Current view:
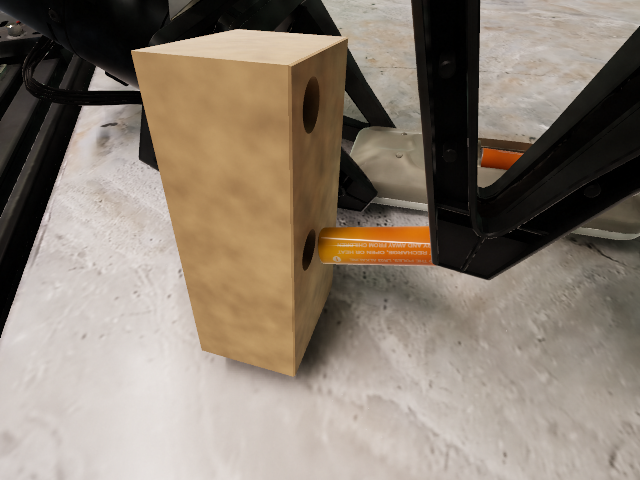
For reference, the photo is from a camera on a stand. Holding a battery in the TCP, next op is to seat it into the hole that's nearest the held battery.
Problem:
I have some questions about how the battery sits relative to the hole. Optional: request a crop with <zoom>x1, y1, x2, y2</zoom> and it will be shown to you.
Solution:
<zoom>270, 160, 440, 330</zoom>
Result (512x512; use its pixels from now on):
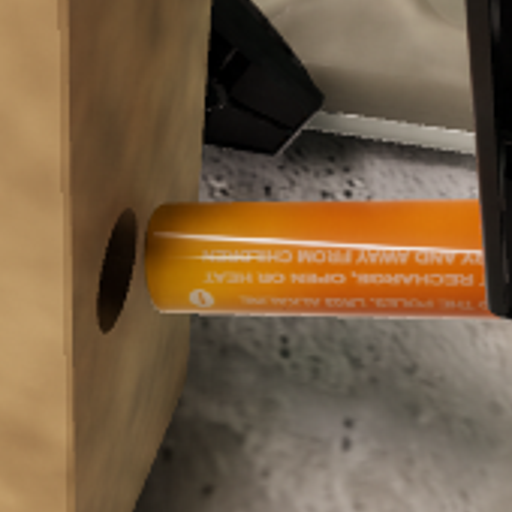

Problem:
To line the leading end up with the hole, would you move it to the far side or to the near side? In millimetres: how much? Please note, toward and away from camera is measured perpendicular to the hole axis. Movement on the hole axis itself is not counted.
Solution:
Near side, 2.1 mm

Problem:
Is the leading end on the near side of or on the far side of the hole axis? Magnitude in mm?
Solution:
Far side, 2.1 mm

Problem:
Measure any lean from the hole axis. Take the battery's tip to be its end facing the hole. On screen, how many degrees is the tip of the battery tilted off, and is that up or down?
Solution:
10°, down

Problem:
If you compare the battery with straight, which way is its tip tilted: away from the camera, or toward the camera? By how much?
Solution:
Away from the camera, 8 degrees

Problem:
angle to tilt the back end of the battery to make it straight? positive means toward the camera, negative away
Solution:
-8°

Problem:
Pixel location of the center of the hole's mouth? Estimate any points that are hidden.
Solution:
(118, 270)

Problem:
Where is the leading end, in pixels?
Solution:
(157, 257)

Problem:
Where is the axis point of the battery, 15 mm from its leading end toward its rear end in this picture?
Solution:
(314, 258)

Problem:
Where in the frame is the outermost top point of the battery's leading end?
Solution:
(158, 203)

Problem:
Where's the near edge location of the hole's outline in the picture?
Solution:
(101, 267)

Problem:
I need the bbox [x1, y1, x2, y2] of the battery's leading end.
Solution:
[138, 203, 174, 312]

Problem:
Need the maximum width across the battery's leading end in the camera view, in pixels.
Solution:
109 px

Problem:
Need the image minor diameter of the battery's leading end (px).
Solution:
36 px

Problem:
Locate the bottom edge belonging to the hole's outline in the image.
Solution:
(105, 333)

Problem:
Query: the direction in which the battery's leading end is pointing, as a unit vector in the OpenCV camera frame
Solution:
[-0.94, 0.00, 0.34]

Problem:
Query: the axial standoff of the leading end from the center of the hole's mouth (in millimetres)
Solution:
2.9 mm

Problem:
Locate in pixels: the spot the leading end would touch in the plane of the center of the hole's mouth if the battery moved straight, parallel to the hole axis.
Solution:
(127, 251)
